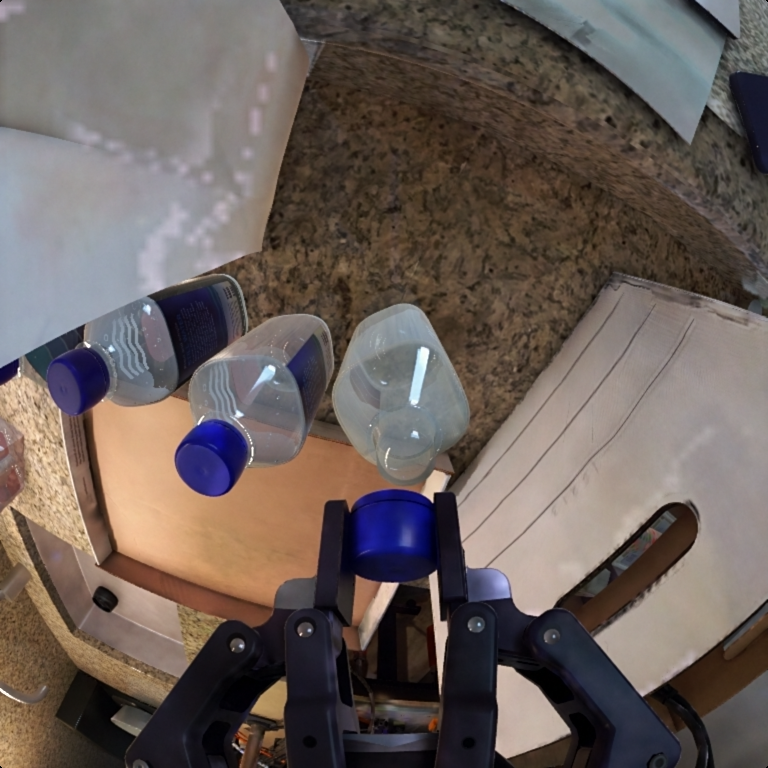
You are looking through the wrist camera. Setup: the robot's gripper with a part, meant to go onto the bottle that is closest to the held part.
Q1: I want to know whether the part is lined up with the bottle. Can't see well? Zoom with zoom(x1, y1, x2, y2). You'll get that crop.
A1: zoom(280, 400, 500, 620)
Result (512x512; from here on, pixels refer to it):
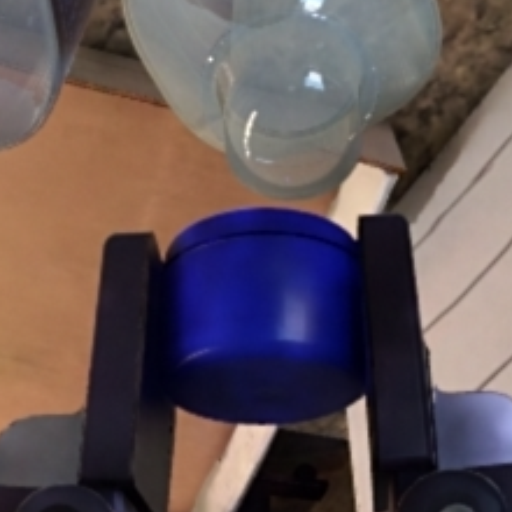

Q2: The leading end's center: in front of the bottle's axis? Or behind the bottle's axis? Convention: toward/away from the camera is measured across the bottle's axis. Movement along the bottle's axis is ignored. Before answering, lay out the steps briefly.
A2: Leading end at (263, 257), bottle at (293, 146)
Gap along the axis ≈ 23.5 mm
Pushed straight on, it lands at (262, 167)
Its miss has a component of 19.6 px away from the viewer
Scale that way ≈ 4.93 px/mm
Offset = 19.6 / 4.93 = 4.0 mm
Answer: Behind

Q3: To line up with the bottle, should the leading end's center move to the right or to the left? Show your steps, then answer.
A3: Leading end at (263, 257), bottle at (293, 146)
Gap along the axis ≈ 23.5 mm
Pushed straight on, it lands at (262, 167)
Its miss has a component of 32.6 px to the left
Scale that way ≈ 5.99 px/mm
Offset = 32.6 / 5.99 = 5.4 mm
Answer: Right

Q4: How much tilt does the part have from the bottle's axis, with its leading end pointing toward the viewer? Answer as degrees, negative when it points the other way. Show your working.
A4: If it were straight, the part would be seen about 40° from end-on
It's seen about 60° from end-on
Its tail end leans 60 - 40 = 20° away from the viewer, so its leading end points toward the viewer
Answer: 20
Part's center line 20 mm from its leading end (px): (265, 383)
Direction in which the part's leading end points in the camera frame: [0.00, -0.65, 0.76]
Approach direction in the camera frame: [0.01, -0.36, 0.93]
